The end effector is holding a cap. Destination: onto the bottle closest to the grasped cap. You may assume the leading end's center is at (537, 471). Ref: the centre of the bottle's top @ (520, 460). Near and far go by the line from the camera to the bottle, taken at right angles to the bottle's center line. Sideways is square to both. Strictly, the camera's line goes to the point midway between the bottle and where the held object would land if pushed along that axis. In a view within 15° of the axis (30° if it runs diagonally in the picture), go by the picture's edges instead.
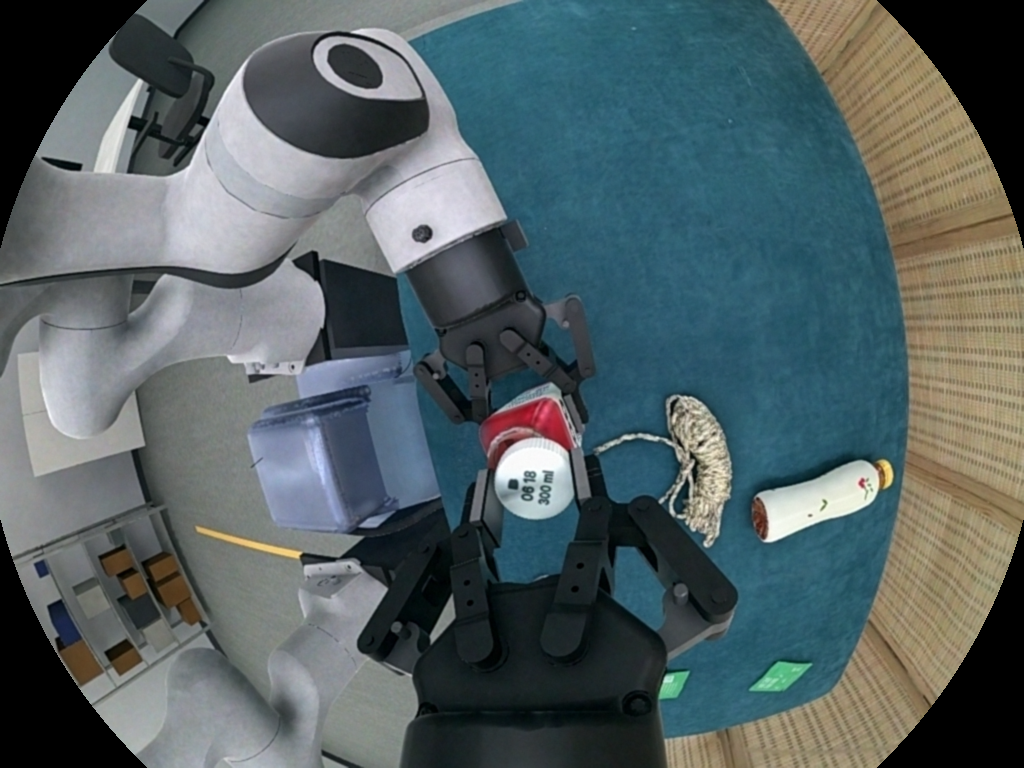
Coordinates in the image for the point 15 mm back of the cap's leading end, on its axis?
(534, 484)
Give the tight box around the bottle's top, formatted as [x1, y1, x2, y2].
[487, 426, 555, 491]
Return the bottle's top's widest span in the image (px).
69 px
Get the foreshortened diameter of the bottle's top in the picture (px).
64 px
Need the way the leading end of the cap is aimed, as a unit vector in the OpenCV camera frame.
[0.14, -0.21, 0.97]
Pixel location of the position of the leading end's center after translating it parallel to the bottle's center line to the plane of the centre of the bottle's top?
(544, 454)
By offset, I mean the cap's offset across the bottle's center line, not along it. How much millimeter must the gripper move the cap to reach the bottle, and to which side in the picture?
11 mm to the left
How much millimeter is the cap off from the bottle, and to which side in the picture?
11 mm to the right
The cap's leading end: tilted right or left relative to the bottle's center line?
left
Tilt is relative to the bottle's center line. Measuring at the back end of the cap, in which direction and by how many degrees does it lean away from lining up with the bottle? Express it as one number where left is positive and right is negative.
-7.0°
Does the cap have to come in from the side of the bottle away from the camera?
No
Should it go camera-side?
No.
